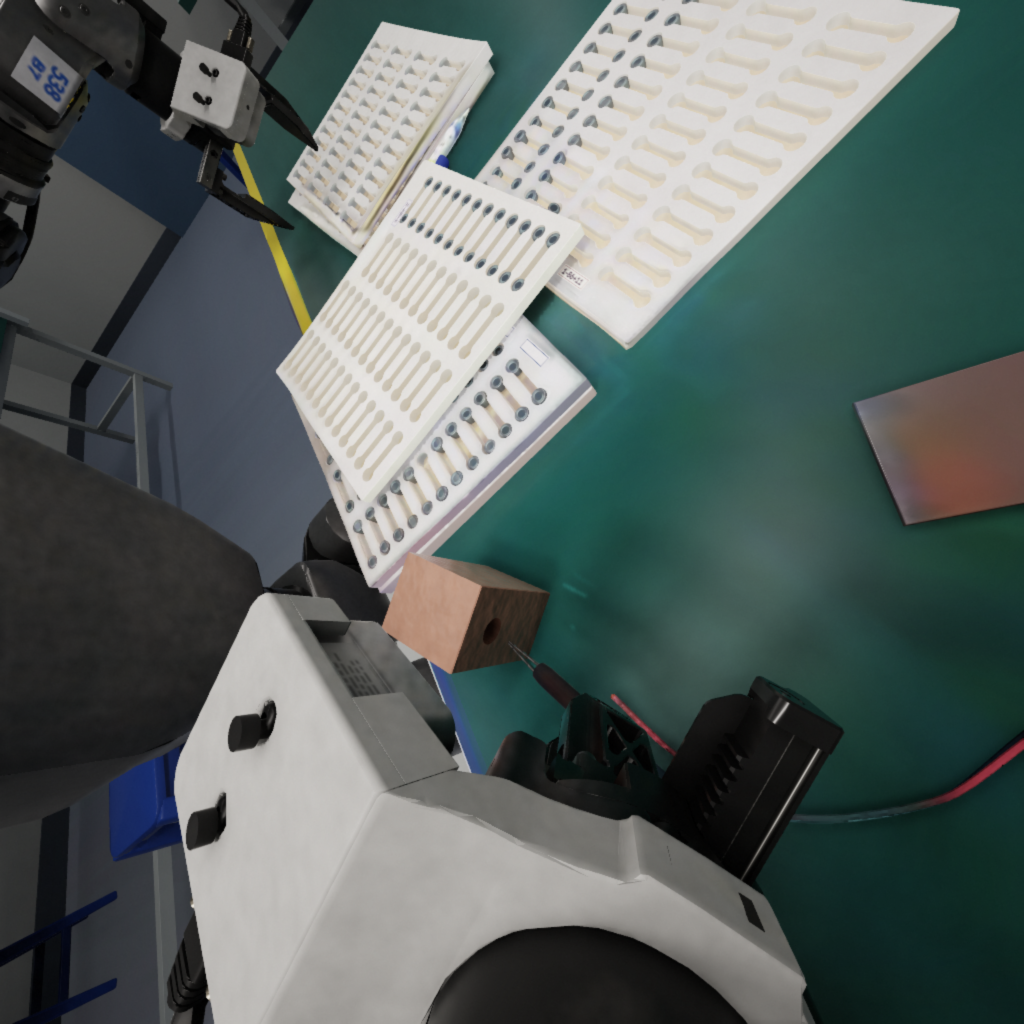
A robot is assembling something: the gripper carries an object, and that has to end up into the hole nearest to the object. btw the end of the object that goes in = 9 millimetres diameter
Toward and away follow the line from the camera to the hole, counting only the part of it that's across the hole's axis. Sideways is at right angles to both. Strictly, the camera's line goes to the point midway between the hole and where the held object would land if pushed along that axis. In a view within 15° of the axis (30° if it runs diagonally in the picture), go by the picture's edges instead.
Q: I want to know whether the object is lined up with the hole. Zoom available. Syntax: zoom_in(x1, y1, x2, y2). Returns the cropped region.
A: zoom_in(470, 570, 580, 680)
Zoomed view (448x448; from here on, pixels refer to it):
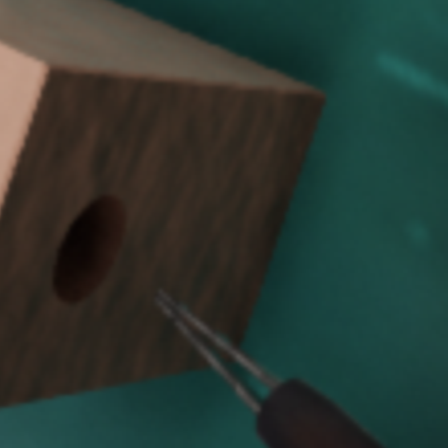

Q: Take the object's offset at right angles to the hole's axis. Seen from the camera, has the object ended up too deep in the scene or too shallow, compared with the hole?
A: Too deep

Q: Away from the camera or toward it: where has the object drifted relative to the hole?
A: Away from it

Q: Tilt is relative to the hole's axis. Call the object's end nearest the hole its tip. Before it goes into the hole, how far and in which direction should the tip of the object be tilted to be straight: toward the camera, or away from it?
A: 11° toward the camera

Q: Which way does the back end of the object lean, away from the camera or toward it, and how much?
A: Toward the camera, 11 degrees.

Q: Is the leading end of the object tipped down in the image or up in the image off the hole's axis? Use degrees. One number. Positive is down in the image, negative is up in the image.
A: -11

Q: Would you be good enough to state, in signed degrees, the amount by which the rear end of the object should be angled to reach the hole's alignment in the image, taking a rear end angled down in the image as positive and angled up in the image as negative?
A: -11°
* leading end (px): [158, 294]
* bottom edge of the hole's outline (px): [63, 302]
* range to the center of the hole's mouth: 21.7 cm
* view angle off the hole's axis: 61°
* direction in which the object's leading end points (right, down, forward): [-0.61, -0.33, 0.72]
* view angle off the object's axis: 54°
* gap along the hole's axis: 10 mm
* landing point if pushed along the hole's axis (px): [93, 259]
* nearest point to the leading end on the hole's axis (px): [155, 284]
